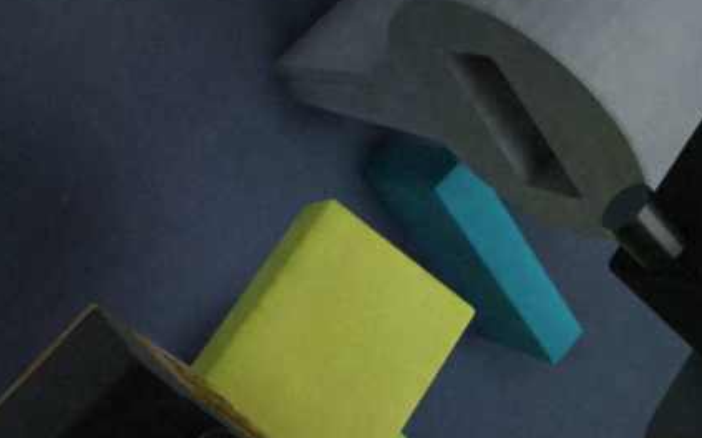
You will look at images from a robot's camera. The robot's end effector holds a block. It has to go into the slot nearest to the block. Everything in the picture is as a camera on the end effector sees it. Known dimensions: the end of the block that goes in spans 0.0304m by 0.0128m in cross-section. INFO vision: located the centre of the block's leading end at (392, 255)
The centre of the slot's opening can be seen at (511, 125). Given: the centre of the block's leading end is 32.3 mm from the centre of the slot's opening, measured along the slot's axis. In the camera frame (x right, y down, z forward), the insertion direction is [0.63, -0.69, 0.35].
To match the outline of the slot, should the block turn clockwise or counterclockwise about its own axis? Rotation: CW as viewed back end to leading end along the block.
clockwise
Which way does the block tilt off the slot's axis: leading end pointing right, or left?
left
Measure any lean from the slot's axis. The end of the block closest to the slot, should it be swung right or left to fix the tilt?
It should be swung right.
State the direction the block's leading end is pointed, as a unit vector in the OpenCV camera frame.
[0.52, -0.78, 0.34]
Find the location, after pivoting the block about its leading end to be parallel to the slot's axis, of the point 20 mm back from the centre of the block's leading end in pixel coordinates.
(309, 346)
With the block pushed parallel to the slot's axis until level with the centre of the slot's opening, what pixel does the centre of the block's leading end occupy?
(514, 121)
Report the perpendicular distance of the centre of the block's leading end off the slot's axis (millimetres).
2.0
